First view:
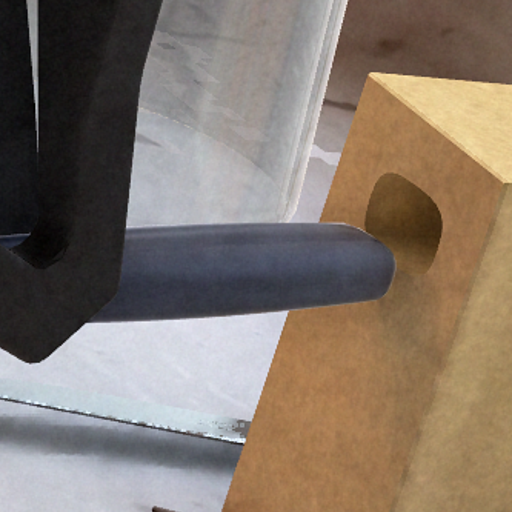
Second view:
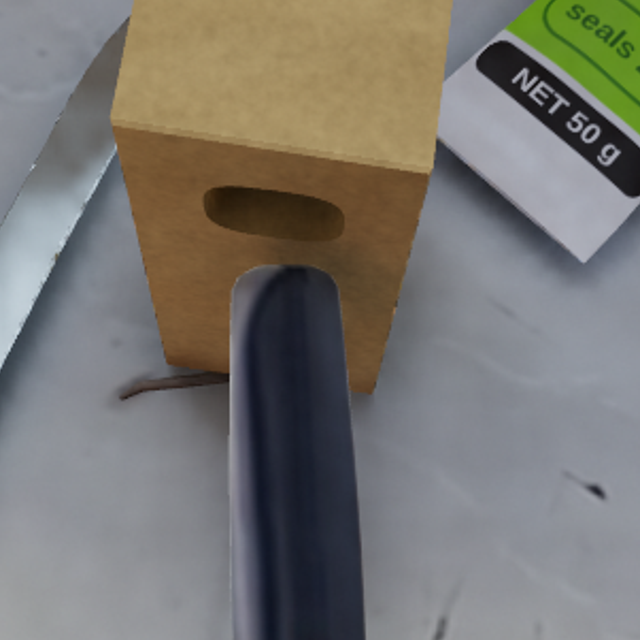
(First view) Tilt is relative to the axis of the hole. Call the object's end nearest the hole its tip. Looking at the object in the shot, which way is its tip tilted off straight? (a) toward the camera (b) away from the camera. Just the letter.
b
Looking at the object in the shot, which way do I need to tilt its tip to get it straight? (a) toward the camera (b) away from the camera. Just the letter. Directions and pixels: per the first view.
a
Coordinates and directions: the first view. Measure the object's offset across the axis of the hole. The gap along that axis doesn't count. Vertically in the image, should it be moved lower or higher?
Higher
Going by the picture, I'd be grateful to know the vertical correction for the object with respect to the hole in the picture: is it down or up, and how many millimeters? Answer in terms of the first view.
Up, 4.8 mm
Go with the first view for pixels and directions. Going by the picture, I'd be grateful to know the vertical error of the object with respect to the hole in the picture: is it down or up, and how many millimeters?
Down, 4.8 mm
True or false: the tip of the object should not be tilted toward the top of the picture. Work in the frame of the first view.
True
